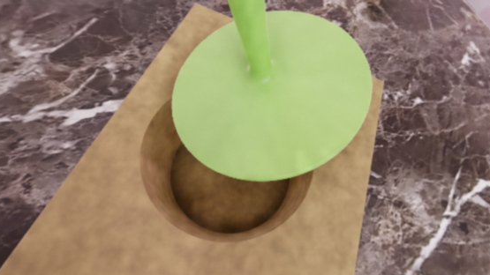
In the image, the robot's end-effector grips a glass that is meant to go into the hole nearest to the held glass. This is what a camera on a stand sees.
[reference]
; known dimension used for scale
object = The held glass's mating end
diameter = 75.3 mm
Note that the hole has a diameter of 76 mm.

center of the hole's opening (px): (233, 150)
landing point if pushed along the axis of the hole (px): (258, 112)
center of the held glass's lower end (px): (264, 85)
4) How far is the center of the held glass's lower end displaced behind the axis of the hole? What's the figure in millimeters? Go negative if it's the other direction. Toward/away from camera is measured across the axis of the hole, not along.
21
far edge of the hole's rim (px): (245, 81)
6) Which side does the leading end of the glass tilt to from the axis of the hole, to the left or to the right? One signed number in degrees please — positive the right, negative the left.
18
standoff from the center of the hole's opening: 20 mm
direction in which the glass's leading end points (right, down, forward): [0.16, 0.31, 0.94]
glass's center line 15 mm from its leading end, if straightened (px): (272, 53)
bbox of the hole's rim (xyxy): [139, 79, 314, 242]
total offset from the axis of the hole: 23 mm
